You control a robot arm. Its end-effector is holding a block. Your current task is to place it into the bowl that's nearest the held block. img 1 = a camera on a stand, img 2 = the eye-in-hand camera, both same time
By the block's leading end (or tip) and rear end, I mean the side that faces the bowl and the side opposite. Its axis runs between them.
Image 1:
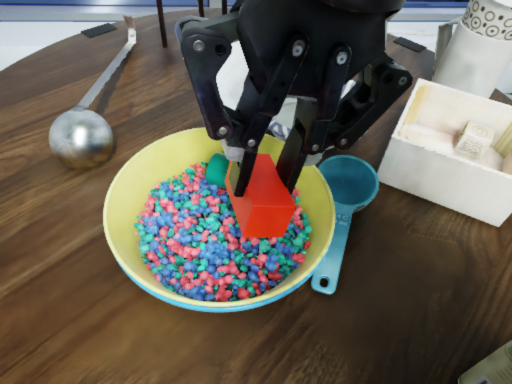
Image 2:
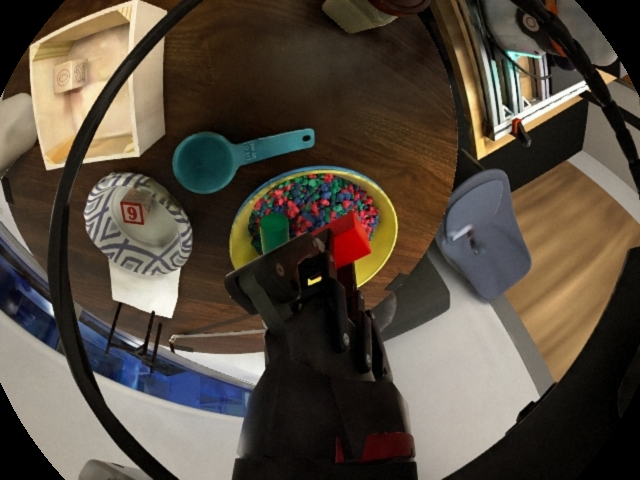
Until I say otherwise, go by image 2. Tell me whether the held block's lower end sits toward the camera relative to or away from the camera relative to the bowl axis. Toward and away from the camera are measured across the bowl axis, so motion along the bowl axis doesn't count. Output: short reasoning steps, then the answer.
Image 2: leading end at [331, 237], bowl at [317, 250]
Image 1: leading end at [251, 208], bowl at [223, 199]
Let g be the gap along the axis, d the offset away from image 2's camera, and s the offset to the right in image 2
s ≈ 16.5 mm
In image 2 it looks -7.8 mm out along the axis: 0.71 g + 0.71 d - 0.03 s = -7.8
In image 1 it looks 20.5 mm across the axis (right is positive): -0.98 d - 0.18 s = 20.5
Solving: g = 13.7 mm, d = -23.9 mm
Answer: Toward
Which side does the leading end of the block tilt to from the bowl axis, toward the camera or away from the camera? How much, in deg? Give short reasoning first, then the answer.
If it were straight, the block would be seen about 43° from end-on
It's seen about 33° from end-on
Its rear end leans 43 - 33 = 10° toward the camera, so its leading end points away from the camera
Answer: Away, 10°
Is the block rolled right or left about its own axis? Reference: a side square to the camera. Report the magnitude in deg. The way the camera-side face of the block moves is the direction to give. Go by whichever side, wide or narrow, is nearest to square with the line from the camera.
Left, 33°
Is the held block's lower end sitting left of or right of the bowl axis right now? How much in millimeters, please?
Right, 16.5 mm
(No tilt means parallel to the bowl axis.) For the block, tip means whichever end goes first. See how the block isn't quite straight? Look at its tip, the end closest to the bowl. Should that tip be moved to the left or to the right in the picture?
Left
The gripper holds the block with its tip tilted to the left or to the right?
The tip is tilted to the right.
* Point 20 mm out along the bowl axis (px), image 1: [222, 181]
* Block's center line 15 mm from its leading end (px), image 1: [257, 192]
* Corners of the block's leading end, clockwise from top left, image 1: [223, 181], [259, 183], [283, 238], [242, 238]
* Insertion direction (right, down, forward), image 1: [-0.05, 0.67, 0.74]
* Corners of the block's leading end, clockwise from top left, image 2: [295, 240], [352, 209], [368, 234], [313, 261]
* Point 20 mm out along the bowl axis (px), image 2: [321, 264]
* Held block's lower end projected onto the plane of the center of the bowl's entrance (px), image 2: [328, 228]
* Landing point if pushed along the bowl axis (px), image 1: [251, 219]
